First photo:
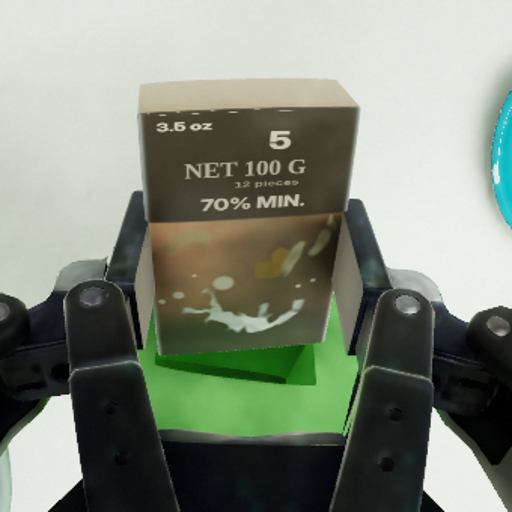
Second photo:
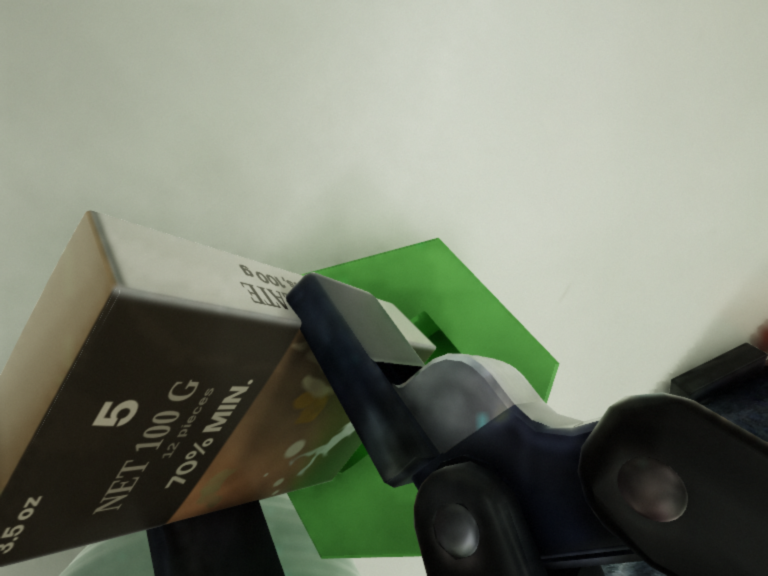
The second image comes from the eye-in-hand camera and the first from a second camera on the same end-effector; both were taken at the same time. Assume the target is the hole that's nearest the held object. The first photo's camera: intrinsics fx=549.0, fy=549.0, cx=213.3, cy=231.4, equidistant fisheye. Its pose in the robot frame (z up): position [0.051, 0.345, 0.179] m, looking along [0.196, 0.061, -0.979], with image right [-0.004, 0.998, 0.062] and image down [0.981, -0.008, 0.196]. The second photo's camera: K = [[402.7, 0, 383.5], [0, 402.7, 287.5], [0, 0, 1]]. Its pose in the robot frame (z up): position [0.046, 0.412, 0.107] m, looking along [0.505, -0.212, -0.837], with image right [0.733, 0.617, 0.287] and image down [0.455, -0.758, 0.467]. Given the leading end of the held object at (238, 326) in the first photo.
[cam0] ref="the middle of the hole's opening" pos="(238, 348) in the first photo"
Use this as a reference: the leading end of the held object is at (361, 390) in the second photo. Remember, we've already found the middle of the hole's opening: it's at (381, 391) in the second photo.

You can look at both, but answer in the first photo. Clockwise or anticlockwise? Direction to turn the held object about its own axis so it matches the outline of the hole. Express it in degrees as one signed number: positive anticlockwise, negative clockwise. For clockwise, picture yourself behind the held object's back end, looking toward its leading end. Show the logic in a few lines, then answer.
Across its leading end, its midline runs from (157, 332) to (316, 320)
Matched to the hole, that would run from (157, 324) to (318, 327)
So it's rolled about 8° anticlockwise
Answer: -8
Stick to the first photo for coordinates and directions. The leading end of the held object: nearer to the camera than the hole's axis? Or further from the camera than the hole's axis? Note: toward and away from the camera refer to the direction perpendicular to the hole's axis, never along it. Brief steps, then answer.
The first photo: leading end at (238, 326), hole at (238, 348)
The second photo: leading end at (361, 390), hole at (381, 391)
Let g be the gap along the axis, d the offset away from the first photo's camera, and s the offset to the right in the first photo
s ≈ -2.4 mm
In the first photo it looks 6.1 mm out along the axis: 0.58 g + 0.81 d + 0.01 s = 6.1
In the second photo it looks -0.2 mm across the axis (down is positive): -0.93 d - 0.36 s = -0.2
Solving: g = 9.0 mm, d = 1.1 mm
Answer: Further
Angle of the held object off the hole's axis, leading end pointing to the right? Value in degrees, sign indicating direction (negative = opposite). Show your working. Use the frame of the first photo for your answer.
Leading end at (238, 326)
50 mm back along its center line: (244, 182)
If it were straight, that would be at (285, 205)
The difference has a component of 47.5 px to the left
At about 4.12 px/mm, that's 47.5 / 4.12 = 11.5 mm
Its back end leans asin(11.5 / 50) = 13° that way, so its leading end points to the right
Answer: 13
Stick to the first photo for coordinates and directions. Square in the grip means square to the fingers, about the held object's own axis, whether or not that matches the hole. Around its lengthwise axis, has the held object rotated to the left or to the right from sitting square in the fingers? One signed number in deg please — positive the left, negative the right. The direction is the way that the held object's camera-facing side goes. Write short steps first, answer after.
Across its leading end, its midline runs from (157, 332) to (316, 320)
Square in the fingers, that would run from (157, 324) to (318, 327)
So it's rolled about 8° to the right
Answer: -8
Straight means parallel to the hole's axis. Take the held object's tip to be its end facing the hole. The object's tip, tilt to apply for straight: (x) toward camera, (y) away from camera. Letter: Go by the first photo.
y
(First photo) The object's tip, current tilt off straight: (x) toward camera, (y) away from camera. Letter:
x
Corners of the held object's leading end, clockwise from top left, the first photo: (156, 309), (309, 298), (324, 343), (158, 357)
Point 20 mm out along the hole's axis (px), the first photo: (253, 310)
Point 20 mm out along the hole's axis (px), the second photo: (353, 391)
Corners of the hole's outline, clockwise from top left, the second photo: (301, 413), (421, 307), (472, 366), (340, 477)
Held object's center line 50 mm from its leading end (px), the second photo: (191, 390)
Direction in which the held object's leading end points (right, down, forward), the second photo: [0.57, 0.20, 0.79]
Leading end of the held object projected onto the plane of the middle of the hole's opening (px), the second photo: (373, 390)
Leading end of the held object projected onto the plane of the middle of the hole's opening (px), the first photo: (232, 342)
